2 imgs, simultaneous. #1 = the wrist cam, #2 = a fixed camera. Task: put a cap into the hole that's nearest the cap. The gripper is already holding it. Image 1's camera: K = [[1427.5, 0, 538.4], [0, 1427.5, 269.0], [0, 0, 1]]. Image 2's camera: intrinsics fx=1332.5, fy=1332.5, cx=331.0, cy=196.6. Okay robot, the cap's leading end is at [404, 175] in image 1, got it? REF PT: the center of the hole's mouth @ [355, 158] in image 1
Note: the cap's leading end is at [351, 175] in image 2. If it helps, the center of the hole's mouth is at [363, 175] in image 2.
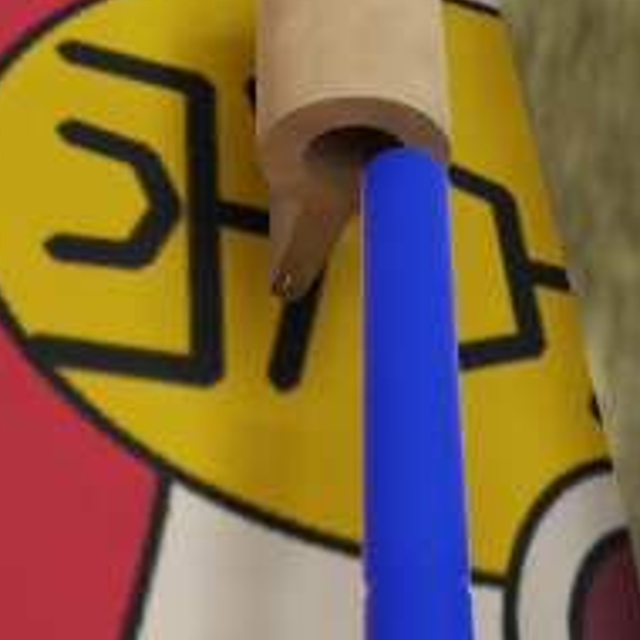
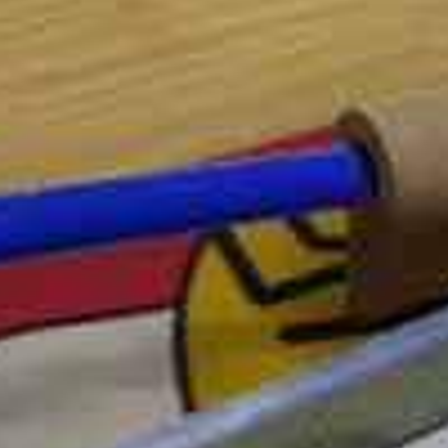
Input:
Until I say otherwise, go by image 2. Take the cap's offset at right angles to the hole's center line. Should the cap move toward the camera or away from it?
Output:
away

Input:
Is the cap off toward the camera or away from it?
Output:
toward

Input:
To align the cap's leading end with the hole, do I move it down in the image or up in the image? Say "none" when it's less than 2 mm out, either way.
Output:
none

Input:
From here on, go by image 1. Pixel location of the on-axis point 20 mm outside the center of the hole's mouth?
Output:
[364, 386]

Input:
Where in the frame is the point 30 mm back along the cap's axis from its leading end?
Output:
[415, 534]

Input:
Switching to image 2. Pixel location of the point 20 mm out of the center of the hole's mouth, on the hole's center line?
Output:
[194, 219]

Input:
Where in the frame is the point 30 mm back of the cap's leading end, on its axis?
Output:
[74, 217]

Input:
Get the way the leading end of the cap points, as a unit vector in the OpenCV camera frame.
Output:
[0.90, -0.14, 0.42]

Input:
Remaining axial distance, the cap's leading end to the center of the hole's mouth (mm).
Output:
3 mm

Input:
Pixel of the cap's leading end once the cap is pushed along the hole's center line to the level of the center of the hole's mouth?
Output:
[378, 168]

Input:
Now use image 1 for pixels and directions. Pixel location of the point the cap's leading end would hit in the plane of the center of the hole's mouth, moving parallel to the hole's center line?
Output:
[402, 141]

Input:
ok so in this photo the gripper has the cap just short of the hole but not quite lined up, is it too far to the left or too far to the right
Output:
too far to the right

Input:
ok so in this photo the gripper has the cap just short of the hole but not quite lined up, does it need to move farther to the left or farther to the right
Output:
farther to the left
